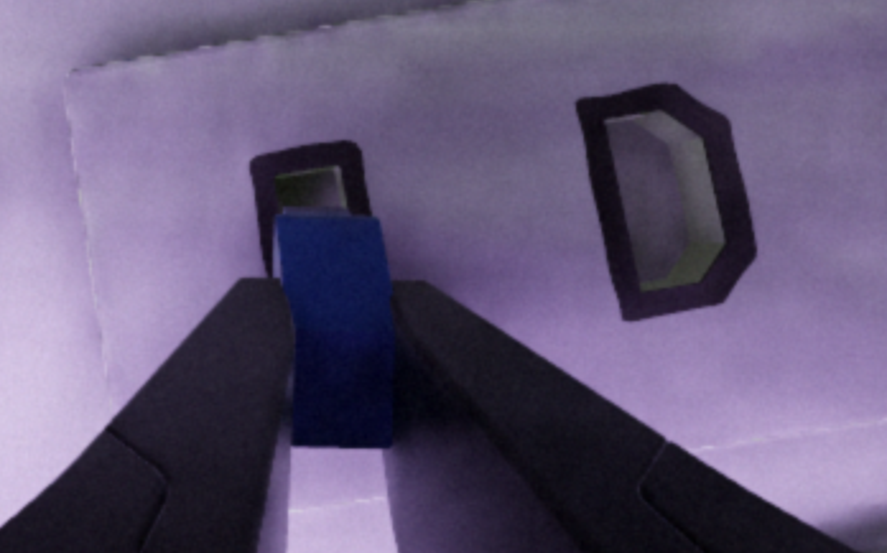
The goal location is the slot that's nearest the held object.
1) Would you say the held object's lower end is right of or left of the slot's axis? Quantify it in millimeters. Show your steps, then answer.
Leading end at (313, 296), slot at (322, 259)
Gap along the axis ≈ 5.3 mm
Pushed straight in, it lands at (311, 293)
Its miss has a component of 11.2 px left
Scale that way ≈ 9.44 px/mm
Offset = 11.2 / 9.44 = 1.2 mm
Answer: left, 1.2 mm

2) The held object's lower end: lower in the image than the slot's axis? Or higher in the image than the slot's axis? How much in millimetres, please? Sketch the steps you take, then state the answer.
Leading end at (313, 296), slot at (322, 259)
Gap along the axis ≈ 5.3 mm
Pushed straight in, it lands at (311, 293)
Its miss has a component of 34.1 px down in the image
Scale that way ≈ 9.53 px/mm
Offset = 34.1 / 9.53 = 3.6 mm
Answer: lower, 3.6 mm

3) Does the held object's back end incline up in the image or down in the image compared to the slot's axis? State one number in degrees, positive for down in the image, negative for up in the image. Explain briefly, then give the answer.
Leading end at (313, 296)
20 mm back along its center line: (334, 364)
If it were straight, that would be at (323, 309)
The difference has a component of 56.0 px down in the image
At about 11.94 px/mm, that's 56.0 / 11.94 = 4.7 mm
Its back end leans asin(4.7 / 20) = 14° that way, so its leading end points up in the image
Answer: 14

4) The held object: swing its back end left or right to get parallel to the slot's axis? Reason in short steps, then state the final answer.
Leading end at (313, 296)
20 mm back along its center line: (334, 364)
If it were straight, that would be at (323, 309)
The difference has a component of 10.5 px right
At about 11.75 px/mm, that's 10.5 / 11.75 = 0.9 mm
Its back end leans asin(0.9 / 20) = 3° that way, so its leading end points left
Answer: left

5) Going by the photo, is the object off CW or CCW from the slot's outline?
It's off 11° CW.

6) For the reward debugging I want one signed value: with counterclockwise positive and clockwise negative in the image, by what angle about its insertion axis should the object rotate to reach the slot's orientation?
11°

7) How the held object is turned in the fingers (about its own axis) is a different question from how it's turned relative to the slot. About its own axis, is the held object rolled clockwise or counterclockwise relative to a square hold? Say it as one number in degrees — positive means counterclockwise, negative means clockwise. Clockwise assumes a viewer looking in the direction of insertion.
0

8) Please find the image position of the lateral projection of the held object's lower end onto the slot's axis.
(324, 260)
